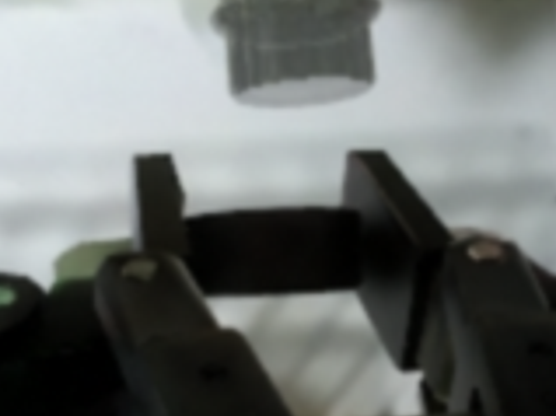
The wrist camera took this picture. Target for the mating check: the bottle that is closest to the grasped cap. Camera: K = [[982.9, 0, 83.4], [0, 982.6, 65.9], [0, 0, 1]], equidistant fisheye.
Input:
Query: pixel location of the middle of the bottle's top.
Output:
(302, 94)
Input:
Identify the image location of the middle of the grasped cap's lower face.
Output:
(269, 217)
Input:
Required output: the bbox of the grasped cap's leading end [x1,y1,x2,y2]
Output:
[178, 206, 360, 226]
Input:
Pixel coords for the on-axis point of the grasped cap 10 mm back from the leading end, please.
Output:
(271, 277)
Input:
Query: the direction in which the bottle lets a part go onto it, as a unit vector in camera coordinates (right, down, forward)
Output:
[-0.02, -0.97, 0.25]
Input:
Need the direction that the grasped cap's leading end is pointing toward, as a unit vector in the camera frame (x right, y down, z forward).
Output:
[-0.01, -0.97, 0.25]
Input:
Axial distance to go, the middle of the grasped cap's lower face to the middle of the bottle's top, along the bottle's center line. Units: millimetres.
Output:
19.8 mm
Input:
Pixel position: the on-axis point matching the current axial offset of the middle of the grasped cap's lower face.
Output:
(310, 213)
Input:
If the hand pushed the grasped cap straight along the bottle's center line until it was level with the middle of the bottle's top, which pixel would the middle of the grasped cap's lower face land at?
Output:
(262, 99)
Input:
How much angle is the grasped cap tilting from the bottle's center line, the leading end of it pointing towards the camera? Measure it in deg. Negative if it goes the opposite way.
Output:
-1
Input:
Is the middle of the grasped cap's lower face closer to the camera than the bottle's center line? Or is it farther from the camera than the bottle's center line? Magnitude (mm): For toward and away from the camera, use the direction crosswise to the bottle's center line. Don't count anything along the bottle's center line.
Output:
Hard to tell from this view: probably between 8.0 mm closer and 5.0 mm farther. I'd look again from closer, or from another side.
